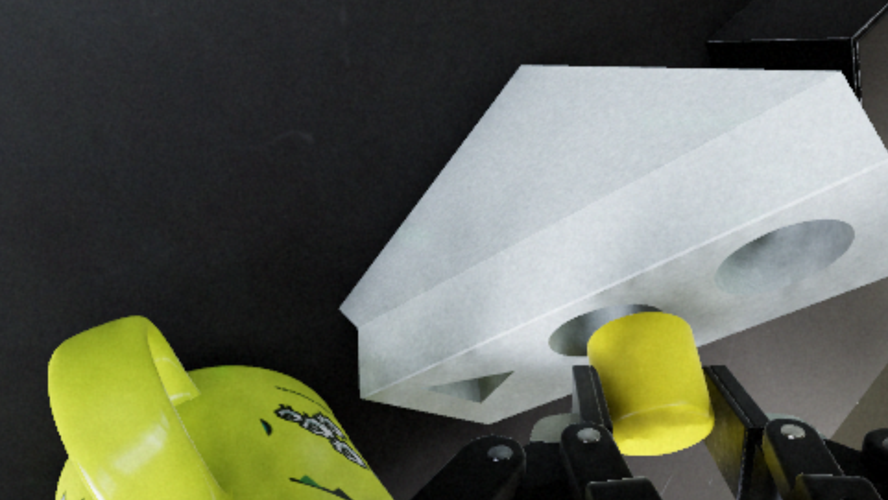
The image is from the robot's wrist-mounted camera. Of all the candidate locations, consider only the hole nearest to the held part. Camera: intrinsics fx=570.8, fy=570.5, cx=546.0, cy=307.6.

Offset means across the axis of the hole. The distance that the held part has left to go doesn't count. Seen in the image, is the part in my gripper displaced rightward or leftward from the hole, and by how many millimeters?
Rightward, 8.4 mm
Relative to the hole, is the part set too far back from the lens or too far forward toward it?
Too far back from the lens, 3.9 mm.
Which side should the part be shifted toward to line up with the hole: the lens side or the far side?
the lens side
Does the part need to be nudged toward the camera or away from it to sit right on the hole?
Toward it
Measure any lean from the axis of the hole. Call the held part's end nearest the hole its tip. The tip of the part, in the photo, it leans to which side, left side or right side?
right
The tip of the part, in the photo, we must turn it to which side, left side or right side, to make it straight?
left
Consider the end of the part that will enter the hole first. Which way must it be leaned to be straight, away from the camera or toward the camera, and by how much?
Toward the camera, 11.4°
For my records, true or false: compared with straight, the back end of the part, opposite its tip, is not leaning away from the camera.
True
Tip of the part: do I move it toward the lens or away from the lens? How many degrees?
Toward the lens, 11.4°
